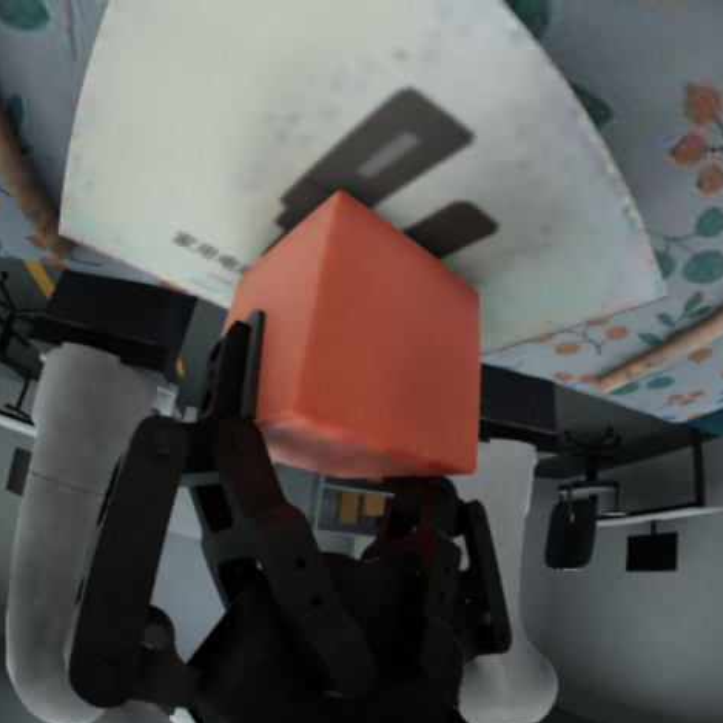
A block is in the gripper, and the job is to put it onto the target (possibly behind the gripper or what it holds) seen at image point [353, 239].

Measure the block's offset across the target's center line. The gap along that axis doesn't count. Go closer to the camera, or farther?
Closer.

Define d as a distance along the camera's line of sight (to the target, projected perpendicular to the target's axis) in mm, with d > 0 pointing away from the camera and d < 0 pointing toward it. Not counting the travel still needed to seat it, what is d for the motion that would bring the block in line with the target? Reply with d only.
-23.3
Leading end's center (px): (354, 281)
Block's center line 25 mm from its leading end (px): (345, 339)
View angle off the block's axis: 55.1°
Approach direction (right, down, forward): [0.13, -0.91, 0.38]
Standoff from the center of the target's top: 1.0 mm
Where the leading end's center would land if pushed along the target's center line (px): (355, 279)
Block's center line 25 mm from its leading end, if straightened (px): (346, 339)
